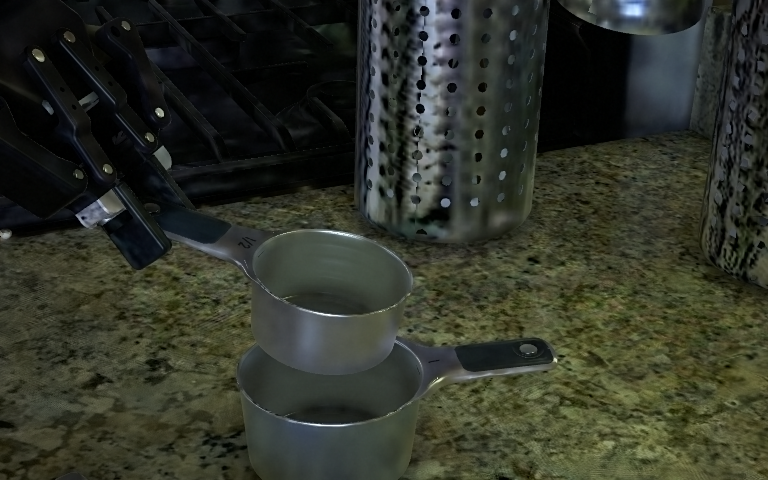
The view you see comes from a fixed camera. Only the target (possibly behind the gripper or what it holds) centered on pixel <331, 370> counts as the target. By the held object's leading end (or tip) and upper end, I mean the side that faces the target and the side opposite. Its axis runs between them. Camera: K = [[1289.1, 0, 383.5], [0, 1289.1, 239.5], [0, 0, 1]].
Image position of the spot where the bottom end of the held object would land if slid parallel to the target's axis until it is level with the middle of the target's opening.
(322, 364)
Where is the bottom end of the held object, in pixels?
(322, 334)
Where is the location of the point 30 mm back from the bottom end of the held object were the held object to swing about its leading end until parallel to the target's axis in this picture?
(323, 276)
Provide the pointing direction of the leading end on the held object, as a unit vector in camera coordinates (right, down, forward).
[-0.15, 0.86, 0.49]
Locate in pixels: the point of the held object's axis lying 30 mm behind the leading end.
(331, 278)
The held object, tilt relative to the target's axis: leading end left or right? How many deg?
Left, 7°
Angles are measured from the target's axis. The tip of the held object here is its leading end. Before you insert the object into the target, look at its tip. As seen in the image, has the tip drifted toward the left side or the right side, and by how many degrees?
The left side, 7 degrees
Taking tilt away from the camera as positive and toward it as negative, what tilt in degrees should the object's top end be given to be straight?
+3°
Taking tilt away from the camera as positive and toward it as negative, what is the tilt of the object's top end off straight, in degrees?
-3°
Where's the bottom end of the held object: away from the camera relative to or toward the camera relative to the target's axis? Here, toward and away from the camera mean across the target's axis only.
Away
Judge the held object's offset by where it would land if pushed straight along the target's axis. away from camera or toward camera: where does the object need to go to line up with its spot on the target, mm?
toward camera, 5.2 mm
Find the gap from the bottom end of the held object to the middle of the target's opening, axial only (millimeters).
16.4 mm
